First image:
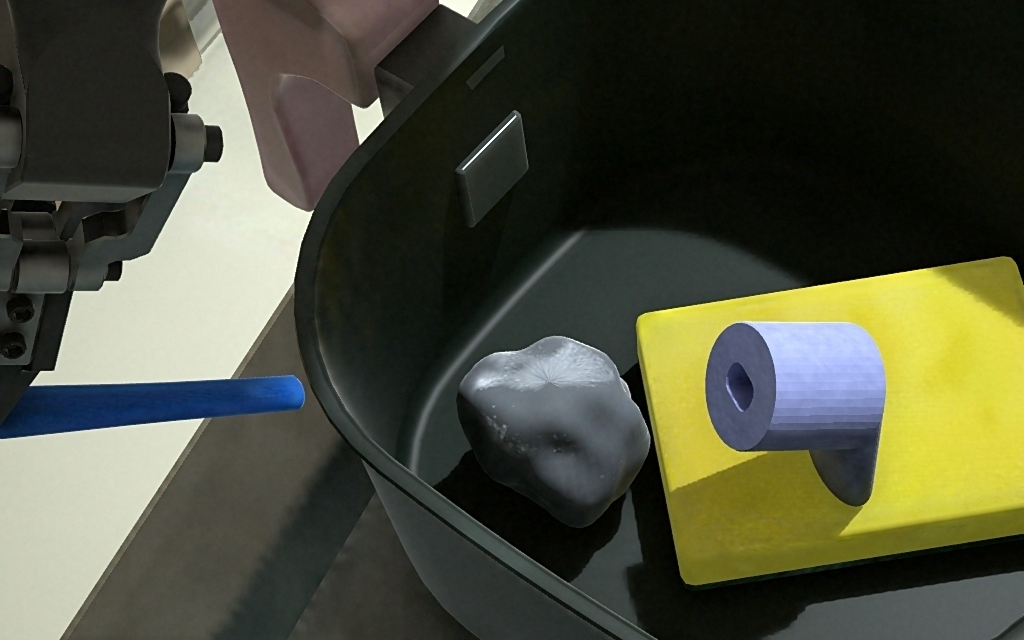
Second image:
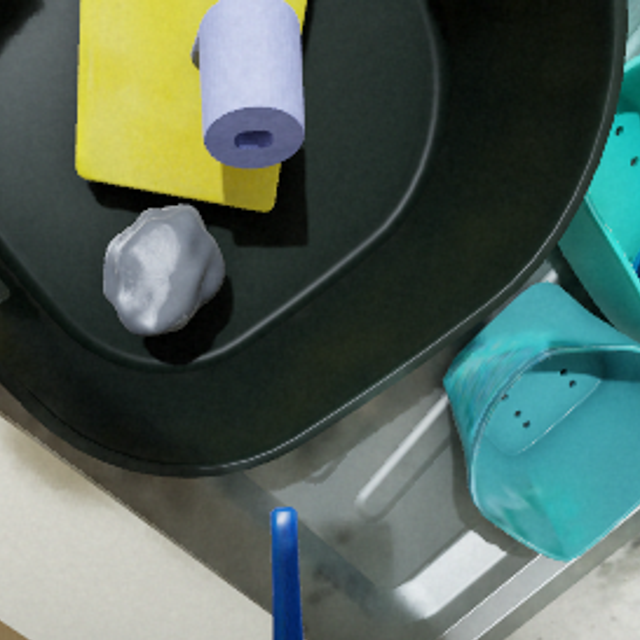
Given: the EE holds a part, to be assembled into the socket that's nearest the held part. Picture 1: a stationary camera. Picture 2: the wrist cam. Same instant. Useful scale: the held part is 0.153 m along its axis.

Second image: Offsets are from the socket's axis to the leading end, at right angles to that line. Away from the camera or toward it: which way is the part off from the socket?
toward

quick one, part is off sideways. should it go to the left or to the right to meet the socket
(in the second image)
to the left

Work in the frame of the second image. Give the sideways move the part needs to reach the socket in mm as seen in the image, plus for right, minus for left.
-4.3 mm

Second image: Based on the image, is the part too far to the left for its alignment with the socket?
No

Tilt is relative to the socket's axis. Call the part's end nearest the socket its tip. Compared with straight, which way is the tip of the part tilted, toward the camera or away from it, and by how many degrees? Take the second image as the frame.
Toward the camera, 5.0°
